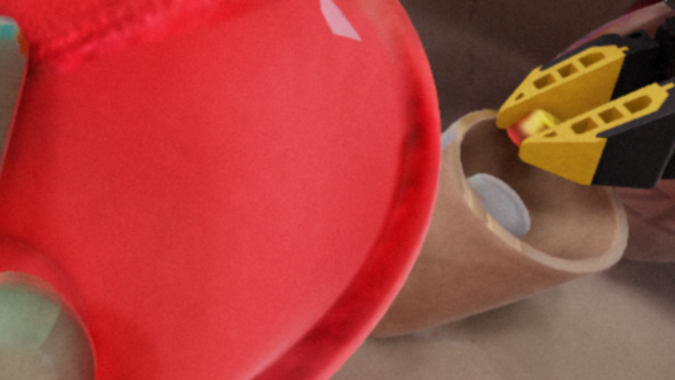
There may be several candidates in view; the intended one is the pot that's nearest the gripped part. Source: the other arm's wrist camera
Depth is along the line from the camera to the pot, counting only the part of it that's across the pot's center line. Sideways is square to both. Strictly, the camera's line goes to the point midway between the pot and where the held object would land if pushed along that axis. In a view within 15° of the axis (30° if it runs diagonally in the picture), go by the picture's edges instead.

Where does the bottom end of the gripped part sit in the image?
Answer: [525, 143]

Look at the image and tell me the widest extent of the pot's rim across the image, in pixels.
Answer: 185

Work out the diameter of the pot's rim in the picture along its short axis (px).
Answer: 104

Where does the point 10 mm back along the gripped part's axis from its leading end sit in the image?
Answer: [542, 132]

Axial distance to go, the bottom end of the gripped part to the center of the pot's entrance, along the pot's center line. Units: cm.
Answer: 0.6 cm

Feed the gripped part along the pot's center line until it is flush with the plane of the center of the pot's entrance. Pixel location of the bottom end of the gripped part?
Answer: [517, 148]

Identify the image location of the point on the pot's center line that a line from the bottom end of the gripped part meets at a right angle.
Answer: [548, 179]

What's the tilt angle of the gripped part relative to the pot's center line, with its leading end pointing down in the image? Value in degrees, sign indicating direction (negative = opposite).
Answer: 2

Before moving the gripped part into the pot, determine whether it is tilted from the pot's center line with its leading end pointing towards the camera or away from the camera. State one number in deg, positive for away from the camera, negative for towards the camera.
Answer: -13

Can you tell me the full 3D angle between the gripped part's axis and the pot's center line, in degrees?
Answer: 13
